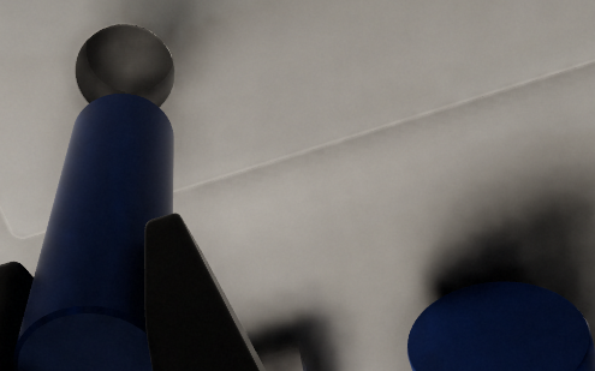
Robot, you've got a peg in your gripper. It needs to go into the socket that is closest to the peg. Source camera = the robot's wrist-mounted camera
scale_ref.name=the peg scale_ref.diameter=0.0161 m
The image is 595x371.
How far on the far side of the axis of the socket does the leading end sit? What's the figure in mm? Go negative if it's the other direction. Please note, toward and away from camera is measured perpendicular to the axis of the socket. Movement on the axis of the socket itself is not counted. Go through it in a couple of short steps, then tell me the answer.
Leading end at [123, 137], socket at [125, 72]
Gap along the axis ≈ 12.5 mm
Pushed straight in, it lands at [129, 109]
Its miss has a component of 35.4 px to the far side
Scale that way ≈ 5.46 px/mm
Offset = 35.4 / 5.46 = 6.5 mm
Answer: +6.5
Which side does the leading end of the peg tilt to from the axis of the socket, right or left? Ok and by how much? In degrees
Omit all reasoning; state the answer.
Left, 2 degrees
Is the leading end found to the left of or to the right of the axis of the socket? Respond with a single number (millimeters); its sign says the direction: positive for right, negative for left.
+2.1
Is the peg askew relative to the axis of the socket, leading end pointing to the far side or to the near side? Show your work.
If it were straight, the peg would be seen about 23° from end-on
It's seen about 29° from end-on
Its back end leans 29 - 23 = 6° to the far side, so its leading end points to the near side
Answer: Near side
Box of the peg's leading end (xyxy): [72, 91, 174, 181]
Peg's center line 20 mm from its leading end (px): [113, 208]
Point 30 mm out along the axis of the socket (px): [107, 141]
